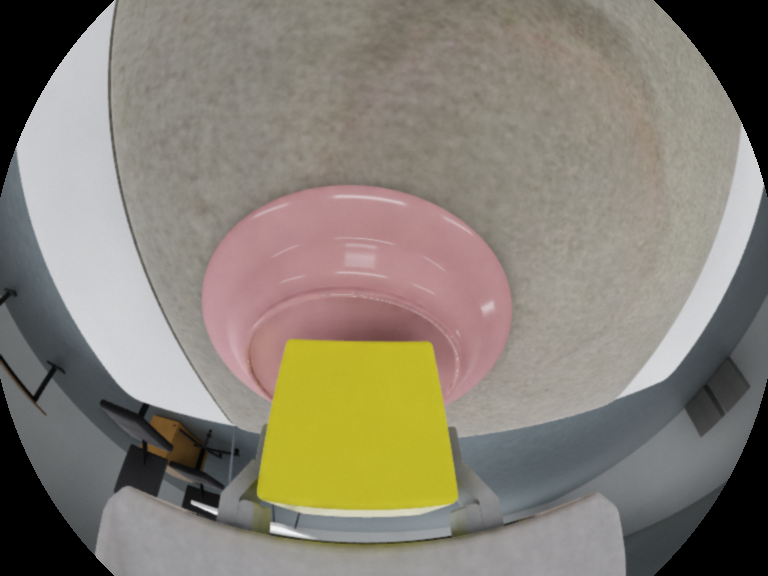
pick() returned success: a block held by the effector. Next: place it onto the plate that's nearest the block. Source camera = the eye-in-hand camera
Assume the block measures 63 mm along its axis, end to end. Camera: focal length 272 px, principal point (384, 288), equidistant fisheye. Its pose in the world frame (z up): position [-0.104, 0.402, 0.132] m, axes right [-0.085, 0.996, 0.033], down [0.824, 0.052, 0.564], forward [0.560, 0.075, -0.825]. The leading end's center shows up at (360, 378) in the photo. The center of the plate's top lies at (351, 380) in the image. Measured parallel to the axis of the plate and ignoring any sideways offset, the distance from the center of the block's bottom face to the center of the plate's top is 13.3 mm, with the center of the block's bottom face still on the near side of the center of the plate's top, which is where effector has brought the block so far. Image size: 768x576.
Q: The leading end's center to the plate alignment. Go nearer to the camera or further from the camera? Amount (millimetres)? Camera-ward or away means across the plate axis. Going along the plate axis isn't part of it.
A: 20 mm further

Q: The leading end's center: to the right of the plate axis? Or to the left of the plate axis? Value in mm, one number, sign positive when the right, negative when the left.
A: 4

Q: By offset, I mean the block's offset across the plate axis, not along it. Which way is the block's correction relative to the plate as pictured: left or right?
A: Left

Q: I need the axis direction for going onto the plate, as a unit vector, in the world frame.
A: [0.00, 0.00, -1.00]

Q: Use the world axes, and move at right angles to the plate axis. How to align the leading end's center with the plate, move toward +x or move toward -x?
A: +x

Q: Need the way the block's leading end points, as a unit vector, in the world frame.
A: [-0.09, -0.01, -1.00]

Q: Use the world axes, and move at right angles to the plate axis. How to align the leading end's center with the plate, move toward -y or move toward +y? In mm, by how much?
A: 5 mm -y

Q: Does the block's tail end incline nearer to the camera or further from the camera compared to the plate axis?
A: Further

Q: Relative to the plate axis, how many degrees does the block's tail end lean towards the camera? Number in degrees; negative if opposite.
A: -5
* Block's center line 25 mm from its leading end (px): (359, 426)
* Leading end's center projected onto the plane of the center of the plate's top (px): (360, 357)
